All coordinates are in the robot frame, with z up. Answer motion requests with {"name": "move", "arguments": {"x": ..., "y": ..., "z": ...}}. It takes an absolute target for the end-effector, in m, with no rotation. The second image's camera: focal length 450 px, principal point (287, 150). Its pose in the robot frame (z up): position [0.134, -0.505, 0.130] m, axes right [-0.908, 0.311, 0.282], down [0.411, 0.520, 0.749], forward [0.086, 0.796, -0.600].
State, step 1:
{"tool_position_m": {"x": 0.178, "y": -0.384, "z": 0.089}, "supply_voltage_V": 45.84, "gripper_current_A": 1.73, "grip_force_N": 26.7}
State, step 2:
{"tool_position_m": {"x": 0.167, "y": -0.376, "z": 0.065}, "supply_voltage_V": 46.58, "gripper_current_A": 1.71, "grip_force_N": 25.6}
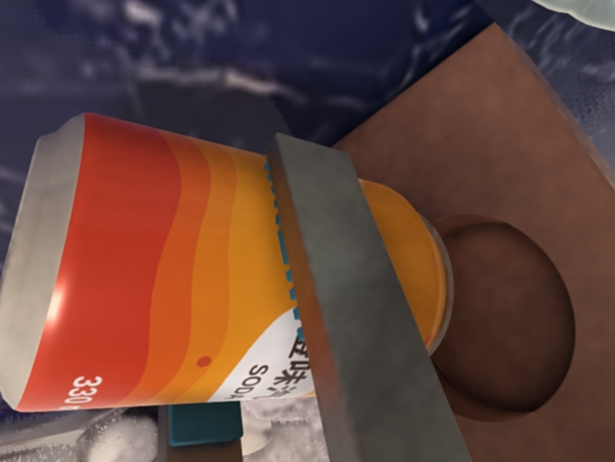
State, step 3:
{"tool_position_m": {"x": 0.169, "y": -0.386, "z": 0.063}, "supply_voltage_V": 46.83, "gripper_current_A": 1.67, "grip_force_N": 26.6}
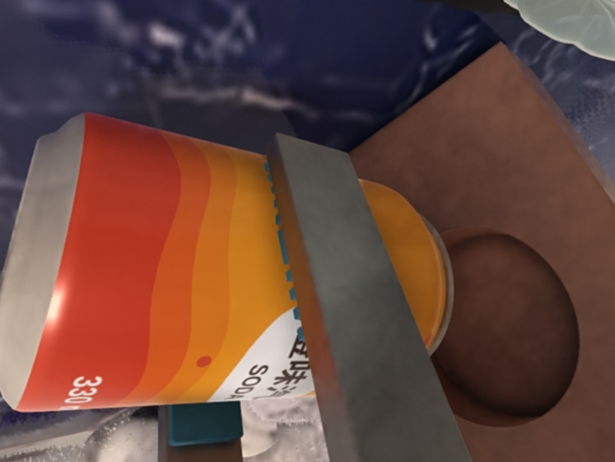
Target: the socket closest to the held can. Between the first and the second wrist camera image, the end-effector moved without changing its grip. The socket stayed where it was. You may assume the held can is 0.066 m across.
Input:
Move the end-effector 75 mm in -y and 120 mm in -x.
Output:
{"name": "move", "arguments": {"x": 0.049, "y": -0.461, "z": 0.063}}
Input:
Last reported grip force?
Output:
26.6 N
